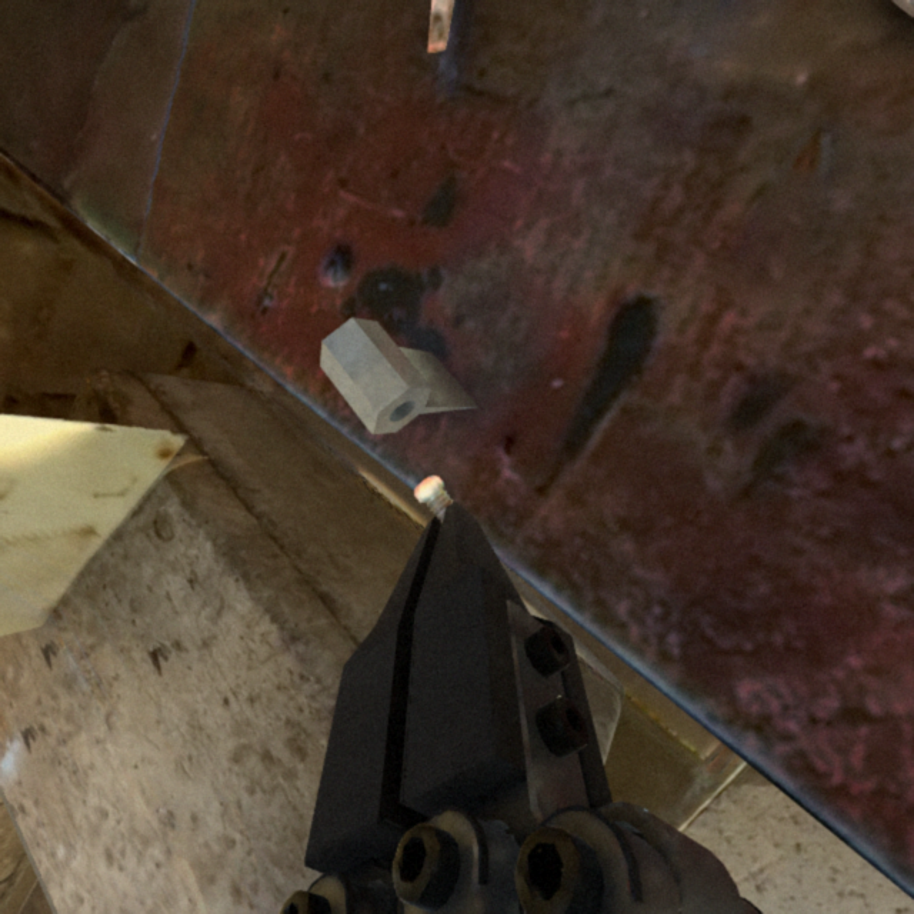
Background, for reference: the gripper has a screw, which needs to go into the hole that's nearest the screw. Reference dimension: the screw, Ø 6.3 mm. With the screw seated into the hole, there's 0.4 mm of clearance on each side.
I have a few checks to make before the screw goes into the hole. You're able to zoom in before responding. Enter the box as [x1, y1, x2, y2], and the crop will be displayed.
[290, 350, 510, 570]
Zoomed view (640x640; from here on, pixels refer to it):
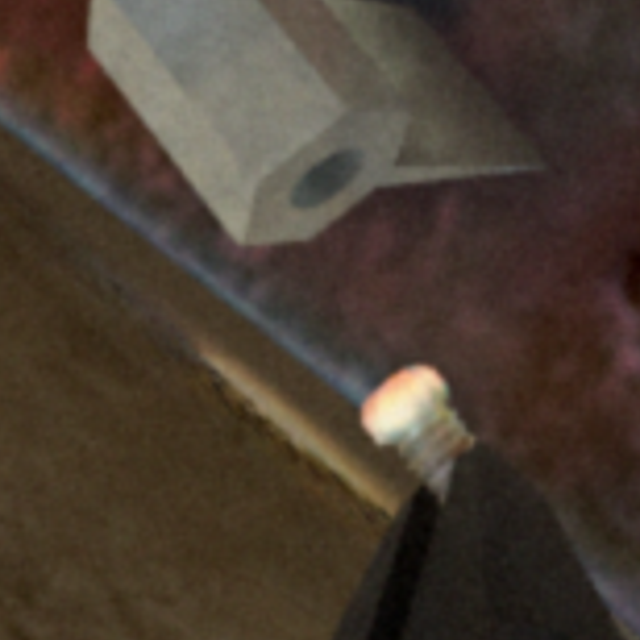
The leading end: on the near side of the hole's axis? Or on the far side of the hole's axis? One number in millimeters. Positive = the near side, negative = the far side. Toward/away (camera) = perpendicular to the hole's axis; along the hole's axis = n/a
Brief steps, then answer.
Leading end at (388, 384), hole at (327, 179)
Gap along the axis ≈ 19.0 mm
Pushed straight in, it lands at (239, 190)
Its miss has a component of 45.1 px to the near side
Scale that way ≈ 5.46 px/mm
Offset = 45.1 / 5.46 = 8.3 mm
So: +8.3
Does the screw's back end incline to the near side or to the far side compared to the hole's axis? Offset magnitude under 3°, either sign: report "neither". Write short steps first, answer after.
Leading end at (388, 384)
10 mm back along its center line: (475, 494)
If it were straight, that would be at (473, 493)
The difference has a component of 3.3 px to the far side
At about 2.88 px/mm, that's 3.3 / 2.88 = 1.1 mm
Its back end leans asin(1.1 / 10) = 6° that way, so its leading end points to the near side
So: far side
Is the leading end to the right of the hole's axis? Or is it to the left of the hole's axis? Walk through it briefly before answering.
Leading end at (388, 384), hole at (327, 179)
Gap along the axis ≈ 19.0 mm
Pushed straight in, it lands at (239, 190)
Its miss has a component of 76.4 px left
Scale that way ≈ 12.99 px/mm
Offset = 76.4 / 12.99 = 5.9 mm
So: left
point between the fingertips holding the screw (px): (458, 455)
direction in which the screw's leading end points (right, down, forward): [-0.62, -0.77, 0.17]
